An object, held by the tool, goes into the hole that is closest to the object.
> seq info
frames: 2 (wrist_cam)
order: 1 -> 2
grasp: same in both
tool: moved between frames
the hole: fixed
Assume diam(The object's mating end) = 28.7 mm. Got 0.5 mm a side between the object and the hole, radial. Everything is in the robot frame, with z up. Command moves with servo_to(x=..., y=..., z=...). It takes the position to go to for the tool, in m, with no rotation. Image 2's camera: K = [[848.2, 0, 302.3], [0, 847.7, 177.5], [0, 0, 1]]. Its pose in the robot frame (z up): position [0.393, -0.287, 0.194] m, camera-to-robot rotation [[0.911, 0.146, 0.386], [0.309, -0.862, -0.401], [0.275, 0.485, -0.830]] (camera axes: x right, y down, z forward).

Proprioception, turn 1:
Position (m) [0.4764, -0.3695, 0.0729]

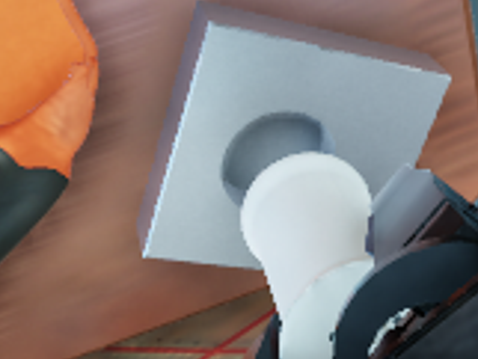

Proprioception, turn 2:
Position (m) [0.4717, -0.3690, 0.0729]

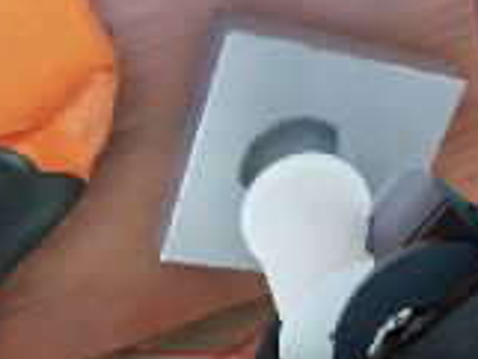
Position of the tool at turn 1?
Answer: [0.4764, -0.3695, 0.0729]
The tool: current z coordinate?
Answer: 0.0729
